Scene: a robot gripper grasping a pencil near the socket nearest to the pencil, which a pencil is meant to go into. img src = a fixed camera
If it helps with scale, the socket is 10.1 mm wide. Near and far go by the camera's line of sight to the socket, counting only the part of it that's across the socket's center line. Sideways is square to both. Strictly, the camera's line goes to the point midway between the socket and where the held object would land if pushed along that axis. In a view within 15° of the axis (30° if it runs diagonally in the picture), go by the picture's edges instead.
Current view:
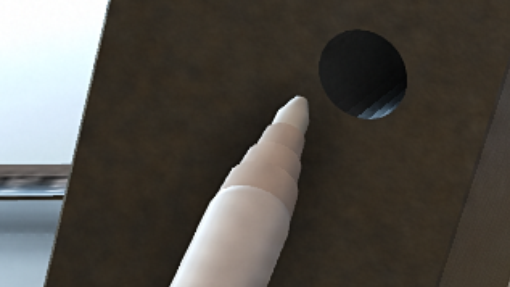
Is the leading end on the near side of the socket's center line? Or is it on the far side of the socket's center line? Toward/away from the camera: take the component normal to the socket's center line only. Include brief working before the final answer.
Leading end at (301, 100), socket at (362, 74)
Gap along the axis ≈ 2.5 mm
Pushed straight in, it lands at (311, 92)
Its miss has a component of 51.2 px to the far side
Scale that way ≈ 8.1 px/mm
Offset = 51.2 / 8.1 = 6.3 mm
Answer: far side
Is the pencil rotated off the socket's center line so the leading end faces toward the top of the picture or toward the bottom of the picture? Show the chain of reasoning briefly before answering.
Leading end at (301, 100)
20 mm back along its center line: (241, 235)
If it were straight, that would be at (203, 169)
The difference has a component of 76.6 px toward the bottom of the picture
At about 10.53 px/mm, that's 76.6 / 10.53 = 7.3 mm
Its rear end leans asin(7.3 / 20) = 21° that way, so its leading end points toward the top of the picture
Answer: up
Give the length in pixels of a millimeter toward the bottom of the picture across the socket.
9.3
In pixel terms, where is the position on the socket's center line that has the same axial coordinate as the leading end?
(352, 81)
